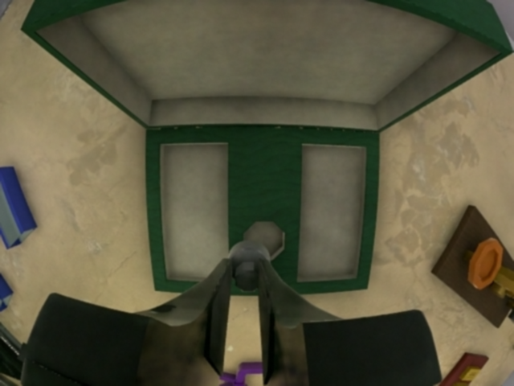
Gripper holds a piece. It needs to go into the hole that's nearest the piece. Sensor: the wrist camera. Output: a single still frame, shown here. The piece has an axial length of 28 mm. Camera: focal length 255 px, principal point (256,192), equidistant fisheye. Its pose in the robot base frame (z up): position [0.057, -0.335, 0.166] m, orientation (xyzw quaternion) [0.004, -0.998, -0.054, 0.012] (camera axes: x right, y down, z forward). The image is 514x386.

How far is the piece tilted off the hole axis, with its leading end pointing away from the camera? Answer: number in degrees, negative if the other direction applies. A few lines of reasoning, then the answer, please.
Leading end at (249,258)
20 mm back along its center line: (248,274)
If it were straight, that would be at (248,270)
The difference has a component of 4.0 px away from the camera
At about 1.61 px/mm, that's 4.0 / 1.61 = 2.5 mm
Its tail end leans asin(2.5 / 20) = 7° that way, so its leading end points toward the camera
Answer: -7

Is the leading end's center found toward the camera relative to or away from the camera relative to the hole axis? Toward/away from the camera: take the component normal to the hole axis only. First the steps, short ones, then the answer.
Leading end at (249,258), hole at (264,241)
Gap along the axis ≈ 21.2 mm
Pushed straight in, it lands at (249,247)
Its miss has a component of 4.7 px away from the camera
Scale that way ≈ 1.33 px/mm
Offset = 4.7 / 1.33 = 3.5 mm
Answer: Away

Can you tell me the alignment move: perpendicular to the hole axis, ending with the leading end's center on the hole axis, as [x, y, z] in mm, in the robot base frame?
[-10.6, -4.4, 0.0]

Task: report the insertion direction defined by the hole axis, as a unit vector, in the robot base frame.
[0.00, 0.00, -1.00]

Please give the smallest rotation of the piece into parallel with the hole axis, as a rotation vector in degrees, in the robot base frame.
[7, -1, 0]

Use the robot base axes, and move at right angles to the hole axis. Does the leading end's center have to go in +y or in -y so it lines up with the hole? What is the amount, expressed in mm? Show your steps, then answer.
Move right ≈ 10.9 mm, along [-1.00, -0.08, 0.00]
Move away from the camera ≈ -3.5 mm, along [-0.08, 1.00, 0.00]
y: 10.9 × -0.08 + -3.5 × 1.0 = -4.4 mm
Answer: -y, 4.4 mm

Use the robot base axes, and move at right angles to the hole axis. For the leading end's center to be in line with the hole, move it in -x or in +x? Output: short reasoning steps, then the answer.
Move right ≈ 10.9 mm, along [-1.00, -0.08, 0.00]
Move away from the camera ≈ -3.5 mm, along [-0.08, 1.00, 0.00]
x: 10.9 × -1.0 + -3.5 × -0.08 = -10.6 mm
Answer: -x

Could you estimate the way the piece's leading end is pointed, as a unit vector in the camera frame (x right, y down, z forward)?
[-0.01, -0.23, 0.97]

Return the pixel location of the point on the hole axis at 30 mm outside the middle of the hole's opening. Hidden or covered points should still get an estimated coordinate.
(266,256)
